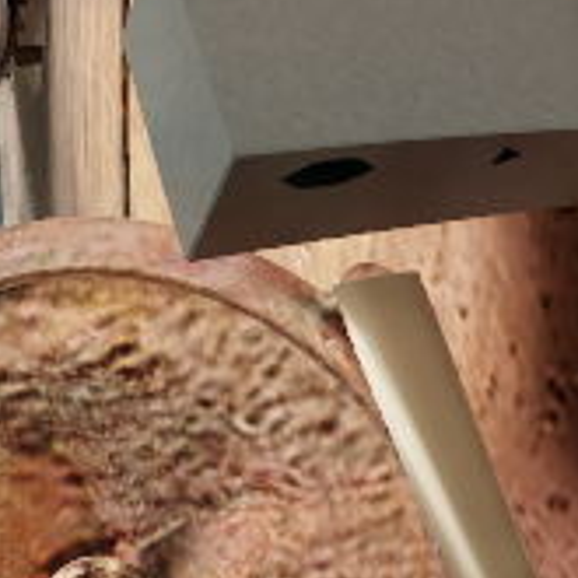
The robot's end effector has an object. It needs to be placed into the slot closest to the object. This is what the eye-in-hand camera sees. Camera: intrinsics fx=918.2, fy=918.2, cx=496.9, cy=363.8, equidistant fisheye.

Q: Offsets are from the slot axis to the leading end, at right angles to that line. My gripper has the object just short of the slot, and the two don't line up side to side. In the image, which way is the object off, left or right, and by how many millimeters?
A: Right, 0.7 mm

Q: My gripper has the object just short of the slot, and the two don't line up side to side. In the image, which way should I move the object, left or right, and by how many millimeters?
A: Left, 0.7 mm

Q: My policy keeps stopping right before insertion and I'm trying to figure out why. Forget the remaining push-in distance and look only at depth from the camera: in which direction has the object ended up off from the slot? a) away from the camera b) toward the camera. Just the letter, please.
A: a

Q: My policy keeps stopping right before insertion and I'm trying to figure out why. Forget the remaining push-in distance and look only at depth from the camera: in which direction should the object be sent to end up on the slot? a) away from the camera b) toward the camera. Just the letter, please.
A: b
